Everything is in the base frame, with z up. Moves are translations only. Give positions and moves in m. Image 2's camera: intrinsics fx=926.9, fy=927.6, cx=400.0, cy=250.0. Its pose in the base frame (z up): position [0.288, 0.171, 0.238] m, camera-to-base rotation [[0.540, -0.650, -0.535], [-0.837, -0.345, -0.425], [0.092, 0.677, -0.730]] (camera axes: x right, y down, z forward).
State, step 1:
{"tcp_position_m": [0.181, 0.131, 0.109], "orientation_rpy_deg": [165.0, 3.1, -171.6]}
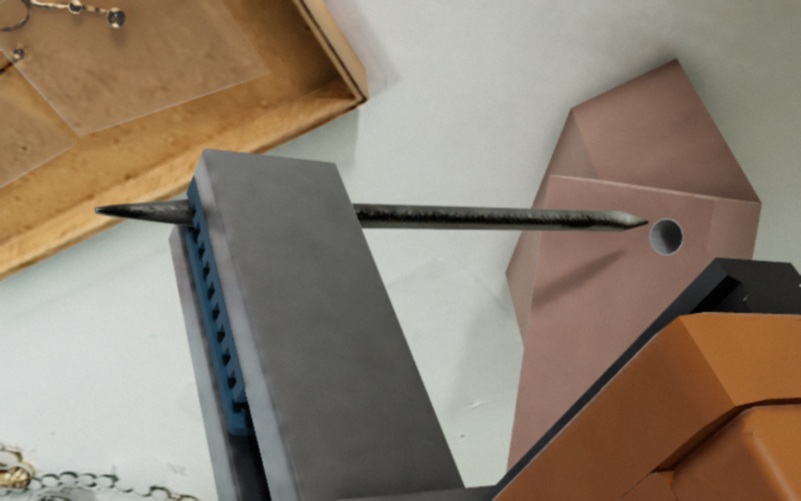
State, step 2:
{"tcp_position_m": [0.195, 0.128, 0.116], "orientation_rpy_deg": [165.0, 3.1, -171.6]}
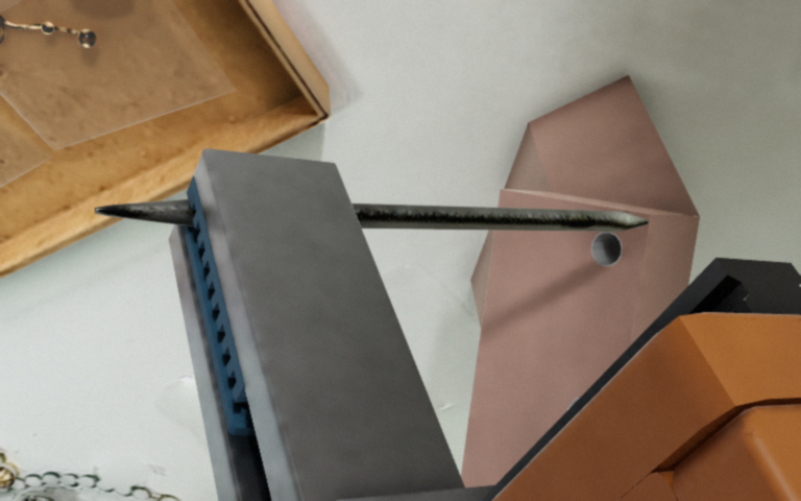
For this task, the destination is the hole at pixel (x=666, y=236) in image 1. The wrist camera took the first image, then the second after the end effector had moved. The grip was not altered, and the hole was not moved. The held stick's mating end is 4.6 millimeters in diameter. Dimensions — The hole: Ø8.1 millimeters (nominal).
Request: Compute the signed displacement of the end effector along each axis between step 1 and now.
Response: [0.014, -0.003, 0.007]

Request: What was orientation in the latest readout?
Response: [165.0, 3.1, -171.6]
